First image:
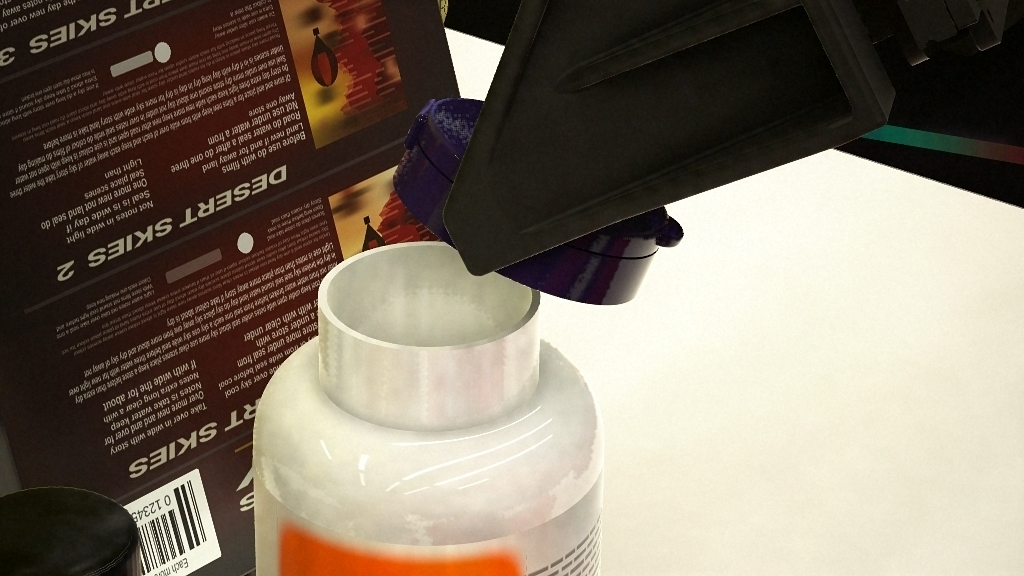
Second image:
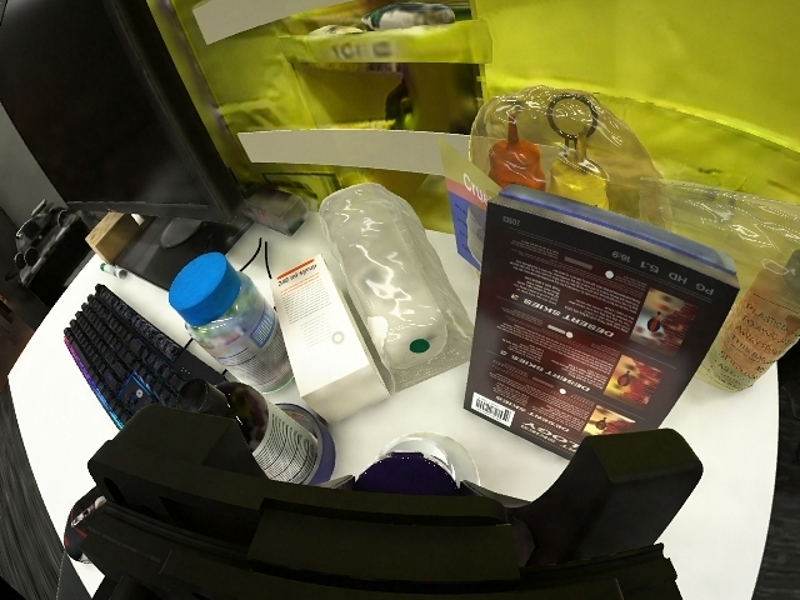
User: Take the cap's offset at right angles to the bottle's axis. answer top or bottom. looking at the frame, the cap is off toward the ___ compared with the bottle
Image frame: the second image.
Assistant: bottom
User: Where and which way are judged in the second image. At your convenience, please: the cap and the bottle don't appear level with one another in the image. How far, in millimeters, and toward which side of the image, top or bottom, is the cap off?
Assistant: Toward the bottom, 15.3 mm
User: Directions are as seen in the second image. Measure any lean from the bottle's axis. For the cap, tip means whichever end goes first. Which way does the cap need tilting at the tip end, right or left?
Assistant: Right
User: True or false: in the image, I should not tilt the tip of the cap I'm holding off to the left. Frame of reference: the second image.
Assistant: True
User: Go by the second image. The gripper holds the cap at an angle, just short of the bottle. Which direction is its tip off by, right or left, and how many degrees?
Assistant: Left, 10 degrees
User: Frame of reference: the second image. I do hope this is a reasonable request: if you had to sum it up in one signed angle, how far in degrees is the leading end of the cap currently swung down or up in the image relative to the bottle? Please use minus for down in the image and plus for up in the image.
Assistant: +23°
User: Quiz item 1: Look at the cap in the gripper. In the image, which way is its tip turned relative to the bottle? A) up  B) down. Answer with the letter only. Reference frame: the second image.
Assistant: A
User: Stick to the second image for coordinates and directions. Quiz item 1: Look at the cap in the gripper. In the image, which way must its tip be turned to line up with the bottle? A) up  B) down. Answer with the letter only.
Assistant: B
